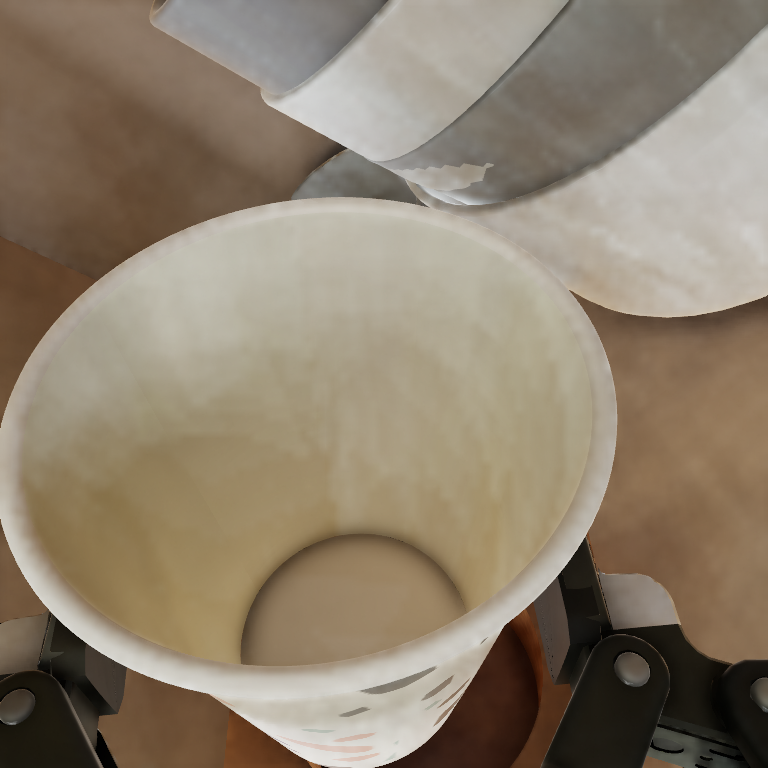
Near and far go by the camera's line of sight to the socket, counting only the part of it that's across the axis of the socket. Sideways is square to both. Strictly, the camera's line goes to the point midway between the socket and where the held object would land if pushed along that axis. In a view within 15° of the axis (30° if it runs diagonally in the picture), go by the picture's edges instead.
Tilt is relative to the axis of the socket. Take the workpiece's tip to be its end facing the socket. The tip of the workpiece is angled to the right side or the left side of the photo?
It is angled to the left side.
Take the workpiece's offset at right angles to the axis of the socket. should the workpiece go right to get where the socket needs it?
yes
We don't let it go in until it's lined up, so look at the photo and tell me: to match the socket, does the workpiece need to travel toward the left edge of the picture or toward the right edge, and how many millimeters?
Toward the right edge, 11.3 mm
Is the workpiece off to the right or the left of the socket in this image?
The left
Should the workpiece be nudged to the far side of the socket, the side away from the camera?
No
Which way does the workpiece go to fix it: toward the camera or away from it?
Toward the camera, 8.5 mm.
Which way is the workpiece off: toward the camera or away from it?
Away from the camera, 8.5 mm.
